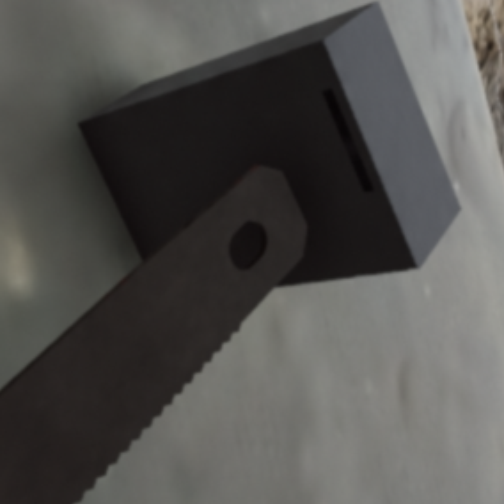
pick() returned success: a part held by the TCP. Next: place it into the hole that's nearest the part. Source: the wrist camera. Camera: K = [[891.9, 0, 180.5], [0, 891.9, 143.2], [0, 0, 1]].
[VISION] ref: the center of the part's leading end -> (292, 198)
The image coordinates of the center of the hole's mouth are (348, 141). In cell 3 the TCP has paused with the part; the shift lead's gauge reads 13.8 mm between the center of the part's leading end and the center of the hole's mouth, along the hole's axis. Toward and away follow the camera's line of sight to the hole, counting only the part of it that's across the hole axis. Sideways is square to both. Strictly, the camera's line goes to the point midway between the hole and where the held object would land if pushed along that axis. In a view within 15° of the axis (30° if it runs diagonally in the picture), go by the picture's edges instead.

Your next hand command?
Tilt the part's back end 12.5° toward the camera, pivoting on its leading end. Twist it 3.8° counterclockwise, as seen from its back end. Shift the part 0.6 mm up in the image and 11.3 mm toward the camera. Then slide it straight in.
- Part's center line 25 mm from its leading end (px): (222, 268)
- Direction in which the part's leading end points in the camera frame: [0.63, -0.51, 0.58]
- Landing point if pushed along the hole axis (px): (319, 172)
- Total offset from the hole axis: 11.3 mm
